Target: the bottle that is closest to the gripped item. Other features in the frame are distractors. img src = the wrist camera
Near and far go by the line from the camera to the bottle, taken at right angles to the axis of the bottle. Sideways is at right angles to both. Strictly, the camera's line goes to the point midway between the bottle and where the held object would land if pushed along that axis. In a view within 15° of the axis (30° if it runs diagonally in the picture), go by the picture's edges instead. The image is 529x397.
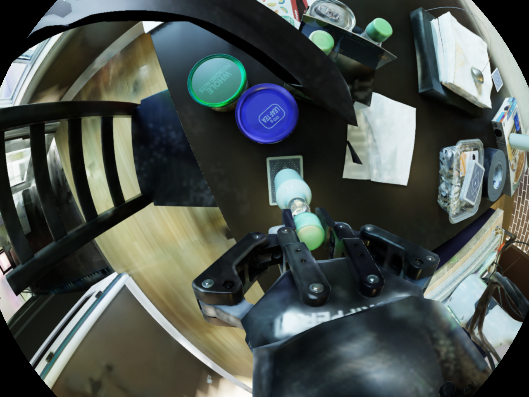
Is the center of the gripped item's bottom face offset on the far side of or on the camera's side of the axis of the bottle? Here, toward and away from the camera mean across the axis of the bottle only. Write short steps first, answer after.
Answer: Leading end at [305, 225], bottle at [301, 216]
Gap along the axis ≈ 32.5 mm
Pushed straight on, it lands at [299, 211]
Its miss has a component of 5.7 px towards the camera
Scale that way ≈ 0.92 px/mm
Offset = 5.7 / 0.92 = 6.2 mm
Answer: Camera's side

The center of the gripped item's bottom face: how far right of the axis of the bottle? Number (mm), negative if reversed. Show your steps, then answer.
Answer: Leading end at [305, 225], bottle at [301, 216]
Gap along the axis ≈ 32.5 mm
Pushed straight on, it lands at [299, 211]
Its miss has a component of 0.1 px left
Scale that way ≈ 1.01 px/mm
Offset = 0.1 / 1.01 = 0.1 mm
Answer: -0.1

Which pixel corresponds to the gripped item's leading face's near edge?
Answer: [299, 212]

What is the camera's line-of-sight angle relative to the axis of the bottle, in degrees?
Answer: 25°

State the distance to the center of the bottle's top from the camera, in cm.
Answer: 19.8 cm

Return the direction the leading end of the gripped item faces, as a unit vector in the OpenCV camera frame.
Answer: [0.02, -0.32, 0.95]

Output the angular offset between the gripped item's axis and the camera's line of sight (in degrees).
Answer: 29°

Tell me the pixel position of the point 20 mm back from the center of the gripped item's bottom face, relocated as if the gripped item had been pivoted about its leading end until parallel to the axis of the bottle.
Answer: [309, 237]
